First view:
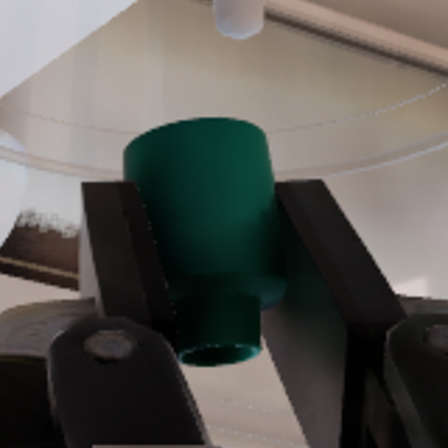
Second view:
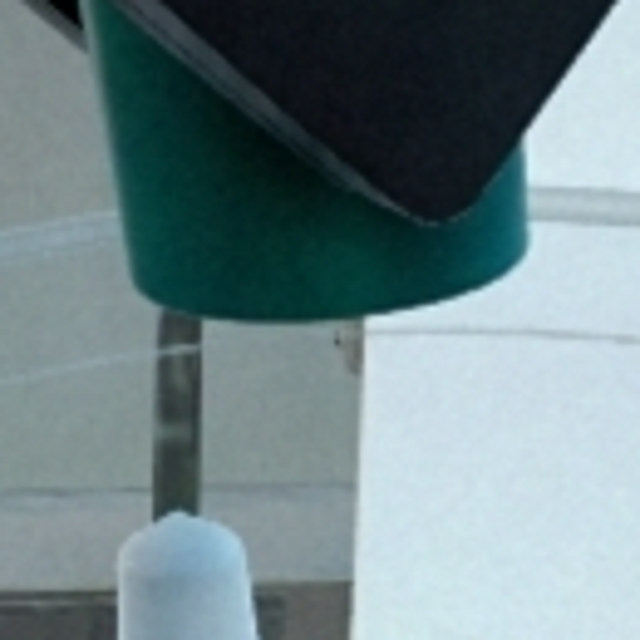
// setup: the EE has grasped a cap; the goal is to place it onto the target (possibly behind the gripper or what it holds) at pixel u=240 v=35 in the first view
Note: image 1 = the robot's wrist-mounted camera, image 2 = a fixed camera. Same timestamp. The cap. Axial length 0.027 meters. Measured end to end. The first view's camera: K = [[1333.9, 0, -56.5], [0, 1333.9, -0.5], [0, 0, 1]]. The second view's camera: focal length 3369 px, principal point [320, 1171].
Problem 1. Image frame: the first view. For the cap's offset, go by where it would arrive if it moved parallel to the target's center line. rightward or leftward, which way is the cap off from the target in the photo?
leftward
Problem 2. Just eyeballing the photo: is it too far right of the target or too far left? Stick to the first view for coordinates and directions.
It's too far left.
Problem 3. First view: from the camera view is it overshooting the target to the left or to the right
to the left
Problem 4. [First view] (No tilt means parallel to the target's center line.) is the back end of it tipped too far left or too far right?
right
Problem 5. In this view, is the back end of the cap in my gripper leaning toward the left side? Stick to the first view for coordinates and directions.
No
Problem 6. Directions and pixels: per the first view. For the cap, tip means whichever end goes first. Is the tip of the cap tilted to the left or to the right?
The tip is tilted to the left.
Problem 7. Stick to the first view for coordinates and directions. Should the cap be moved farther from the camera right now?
No
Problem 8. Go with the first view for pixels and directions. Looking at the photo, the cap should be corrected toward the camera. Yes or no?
Yes
